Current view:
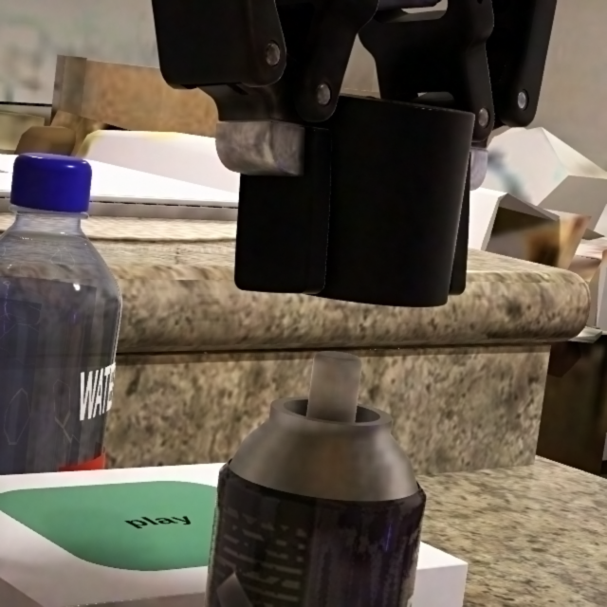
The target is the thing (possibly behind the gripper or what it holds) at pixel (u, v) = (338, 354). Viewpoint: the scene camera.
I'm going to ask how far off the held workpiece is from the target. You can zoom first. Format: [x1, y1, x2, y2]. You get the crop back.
[210, 110, 490, 390]
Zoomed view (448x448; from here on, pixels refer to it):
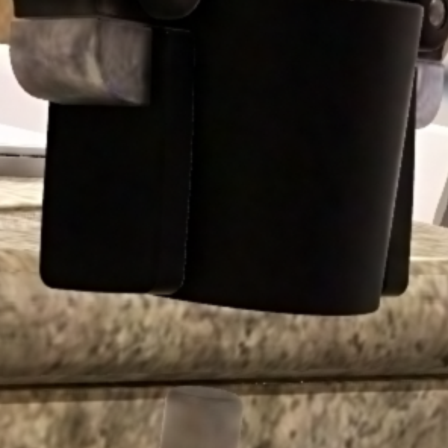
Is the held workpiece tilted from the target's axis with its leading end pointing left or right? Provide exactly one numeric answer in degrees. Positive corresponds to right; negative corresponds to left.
-1
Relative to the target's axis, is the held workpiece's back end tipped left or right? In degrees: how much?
Right, 1 degree
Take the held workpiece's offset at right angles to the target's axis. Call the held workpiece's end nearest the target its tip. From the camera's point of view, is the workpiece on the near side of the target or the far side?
The far side.
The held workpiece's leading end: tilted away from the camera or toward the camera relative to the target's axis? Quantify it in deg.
Toward, 1 degree
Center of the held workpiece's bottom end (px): [212, 284]
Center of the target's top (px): [205, 392]
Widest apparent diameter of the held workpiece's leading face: 335 px
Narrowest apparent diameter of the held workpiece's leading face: 41 px
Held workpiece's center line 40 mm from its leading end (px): [249, 23]
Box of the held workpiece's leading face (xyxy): [46, 254, 378, 316]
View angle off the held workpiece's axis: 83 degrees
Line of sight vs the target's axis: 80 degrees
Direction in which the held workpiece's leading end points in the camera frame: [-0.14, 0.98, 0.13]
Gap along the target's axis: 16.2 mm
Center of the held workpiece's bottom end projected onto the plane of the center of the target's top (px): [199, 388]
